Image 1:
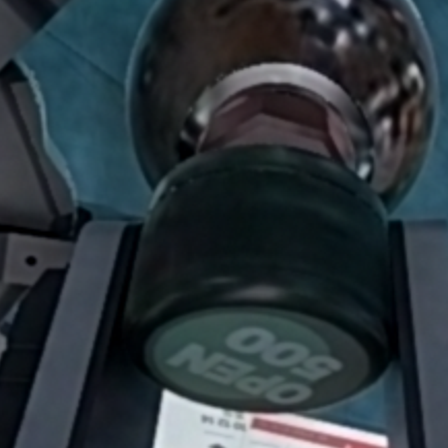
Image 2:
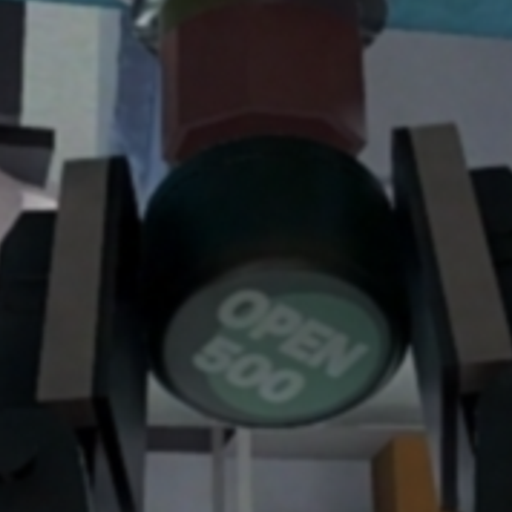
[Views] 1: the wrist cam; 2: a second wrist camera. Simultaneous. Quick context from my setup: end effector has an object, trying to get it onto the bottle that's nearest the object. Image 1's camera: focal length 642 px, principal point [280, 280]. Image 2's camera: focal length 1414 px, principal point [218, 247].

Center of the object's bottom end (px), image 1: [267, 230]
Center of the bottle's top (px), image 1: [272, 202]
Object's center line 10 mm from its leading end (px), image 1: [262, 297]
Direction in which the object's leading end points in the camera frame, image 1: [0.05, -0.82, 0.57]
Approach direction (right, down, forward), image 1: [0.02, -0.47, 0.88]
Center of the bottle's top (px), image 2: [262, 152]
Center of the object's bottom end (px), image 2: [267, 232]
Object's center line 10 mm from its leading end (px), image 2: [272, 292]
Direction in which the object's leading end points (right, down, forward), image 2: [-0.02, -0.68, 0.74]
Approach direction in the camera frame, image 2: [-0.01, -0.94, 0.35]
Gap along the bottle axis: 1.0 cm
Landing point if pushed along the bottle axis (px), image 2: [265, 152]
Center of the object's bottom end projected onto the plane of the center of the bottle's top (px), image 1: [270, 200]
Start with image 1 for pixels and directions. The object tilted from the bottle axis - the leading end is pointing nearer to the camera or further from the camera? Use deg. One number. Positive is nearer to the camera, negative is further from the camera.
+27
